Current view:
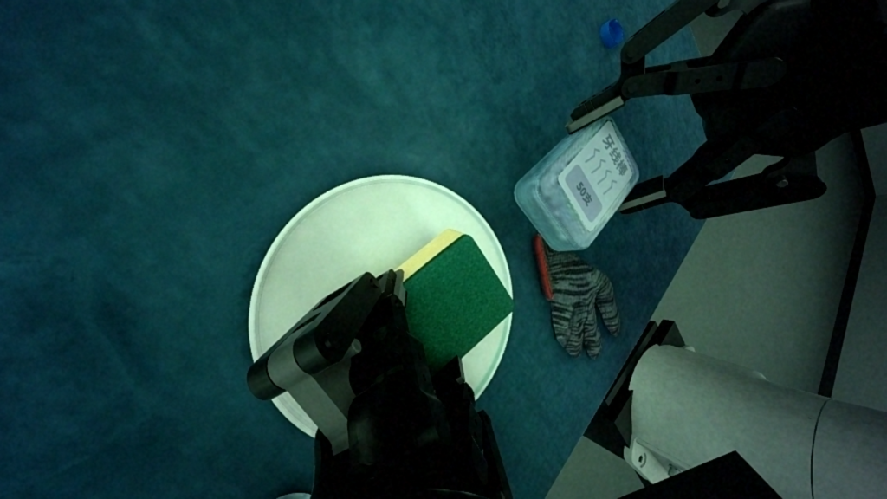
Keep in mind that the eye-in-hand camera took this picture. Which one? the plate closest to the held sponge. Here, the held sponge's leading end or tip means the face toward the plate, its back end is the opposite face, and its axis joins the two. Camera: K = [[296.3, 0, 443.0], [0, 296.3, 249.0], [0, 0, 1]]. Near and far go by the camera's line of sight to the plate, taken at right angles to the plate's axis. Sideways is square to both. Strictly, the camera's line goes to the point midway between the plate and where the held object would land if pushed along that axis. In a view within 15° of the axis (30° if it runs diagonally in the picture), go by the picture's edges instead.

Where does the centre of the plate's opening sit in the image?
[408, 308]

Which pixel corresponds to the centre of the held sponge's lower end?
[416, 308]

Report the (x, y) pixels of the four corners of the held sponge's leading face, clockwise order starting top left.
[320, 327], [449, 225], [493, 293], [383, 391]

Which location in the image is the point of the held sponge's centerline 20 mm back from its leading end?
[425, 319]

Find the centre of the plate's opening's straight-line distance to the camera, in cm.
22.8 cm

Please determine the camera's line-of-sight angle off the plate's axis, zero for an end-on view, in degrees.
22

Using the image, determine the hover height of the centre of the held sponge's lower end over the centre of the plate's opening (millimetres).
18.1

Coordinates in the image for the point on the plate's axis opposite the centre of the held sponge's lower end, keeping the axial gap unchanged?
[417, 312]

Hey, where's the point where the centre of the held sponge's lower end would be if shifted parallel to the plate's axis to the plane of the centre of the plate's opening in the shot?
[407, 305]

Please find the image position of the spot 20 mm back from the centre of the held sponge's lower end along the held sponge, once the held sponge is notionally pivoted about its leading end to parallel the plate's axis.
[428, 313]

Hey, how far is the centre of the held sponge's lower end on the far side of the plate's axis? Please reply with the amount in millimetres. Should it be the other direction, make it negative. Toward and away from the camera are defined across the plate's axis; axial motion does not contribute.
-1.7

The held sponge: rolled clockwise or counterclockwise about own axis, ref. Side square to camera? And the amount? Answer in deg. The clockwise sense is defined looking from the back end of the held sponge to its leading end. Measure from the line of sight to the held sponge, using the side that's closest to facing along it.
2° clockwise

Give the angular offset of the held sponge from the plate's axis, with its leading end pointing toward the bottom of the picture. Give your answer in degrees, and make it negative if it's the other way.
-12

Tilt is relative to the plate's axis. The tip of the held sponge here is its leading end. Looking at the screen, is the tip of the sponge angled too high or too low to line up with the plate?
Too high
